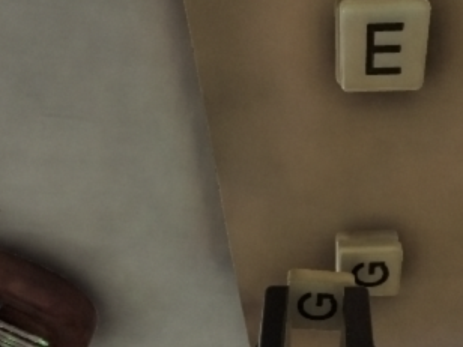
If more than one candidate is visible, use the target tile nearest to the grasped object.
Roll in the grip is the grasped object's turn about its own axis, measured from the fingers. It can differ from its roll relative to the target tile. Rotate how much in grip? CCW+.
+5.5°
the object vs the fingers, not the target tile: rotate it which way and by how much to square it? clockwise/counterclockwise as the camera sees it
counterclockwise, 5.5°
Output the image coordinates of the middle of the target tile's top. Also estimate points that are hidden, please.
[370, 275]
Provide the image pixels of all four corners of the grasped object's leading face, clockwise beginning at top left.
[288, 267], [355, 272], [346, 322], [284, 318]
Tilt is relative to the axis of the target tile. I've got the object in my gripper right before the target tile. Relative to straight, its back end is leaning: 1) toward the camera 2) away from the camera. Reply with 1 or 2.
1
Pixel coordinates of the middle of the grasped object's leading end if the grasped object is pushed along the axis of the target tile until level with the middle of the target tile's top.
[318, 276]
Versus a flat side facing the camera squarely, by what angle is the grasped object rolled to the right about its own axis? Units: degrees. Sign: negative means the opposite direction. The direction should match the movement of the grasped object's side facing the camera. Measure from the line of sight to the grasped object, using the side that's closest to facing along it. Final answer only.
+5.5
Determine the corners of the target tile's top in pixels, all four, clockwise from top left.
[339, 252], [404, 251], [399, 296], [339, 298]
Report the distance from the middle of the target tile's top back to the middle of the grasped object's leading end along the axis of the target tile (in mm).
8.5
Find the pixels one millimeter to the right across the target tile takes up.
3.2
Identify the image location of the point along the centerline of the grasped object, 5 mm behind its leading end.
[318, 306]
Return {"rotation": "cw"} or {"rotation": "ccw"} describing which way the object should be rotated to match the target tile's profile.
{"rotation": "ccw"}
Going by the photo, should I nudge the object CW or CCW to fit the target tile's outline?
Nudge it 6.9° CCW.
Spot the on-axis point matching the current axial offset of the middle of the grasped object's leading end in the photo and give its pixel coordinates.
[372, 295]
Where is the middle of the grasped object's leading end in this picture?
[318, 296]
